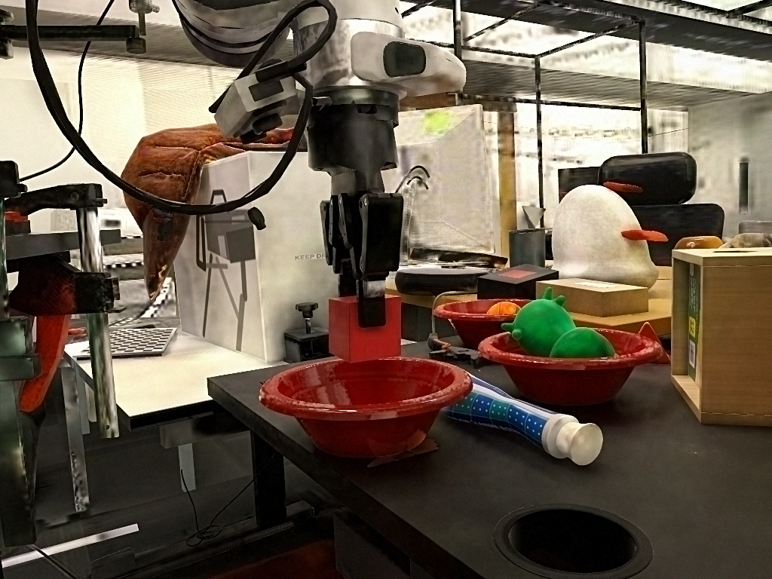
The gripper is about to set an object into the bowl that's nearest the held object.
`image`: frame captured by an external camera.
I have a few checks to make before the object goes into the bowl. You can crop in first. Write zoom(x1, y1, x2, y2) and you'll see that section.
zoom(190, 170, 560, 540)
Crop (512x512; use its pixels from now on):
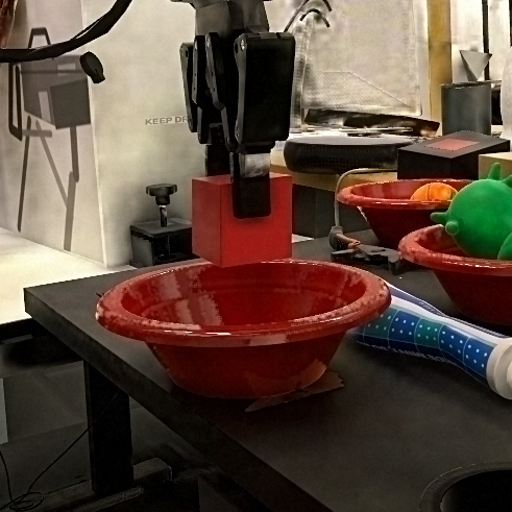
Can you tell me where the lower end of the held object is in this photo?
(241, 255)
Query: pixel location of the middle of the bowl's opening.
(244, 288)
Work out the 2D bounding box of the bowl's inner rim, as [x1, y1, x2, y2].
[120, 261, 366, 325]
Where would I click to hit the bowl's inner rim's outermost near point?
(246, 324)
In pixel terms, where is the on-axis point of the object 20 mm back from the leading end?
(239, 222)
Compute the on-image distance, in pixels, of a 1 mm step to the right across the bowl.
1.7
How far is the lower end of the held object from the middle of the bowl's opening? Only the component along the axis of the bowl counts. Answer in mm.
20.5 mm
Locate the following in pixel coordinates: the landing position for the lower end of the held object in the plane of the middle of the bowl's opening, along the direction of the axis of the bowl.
(242, 288)
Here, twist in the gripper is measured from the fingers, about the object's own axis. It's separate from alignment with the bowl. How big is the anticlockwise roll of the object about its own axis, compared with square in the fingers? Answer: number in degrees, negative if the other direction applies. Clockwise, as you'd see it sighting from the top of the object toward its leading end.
+6
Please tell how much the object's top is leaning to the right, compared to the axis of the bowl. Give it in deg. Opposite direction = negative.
+1
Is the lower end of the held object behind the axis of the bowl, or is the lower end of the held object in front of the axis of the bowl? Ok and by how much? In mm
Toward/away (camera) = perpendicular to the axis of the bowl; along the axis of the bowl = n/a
Unclear from this view: somewhere between 3.0 mm in front and 8.0 mm behind. A closer look or another angle would help.
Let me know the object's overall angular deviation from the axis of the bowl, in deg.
1 degree
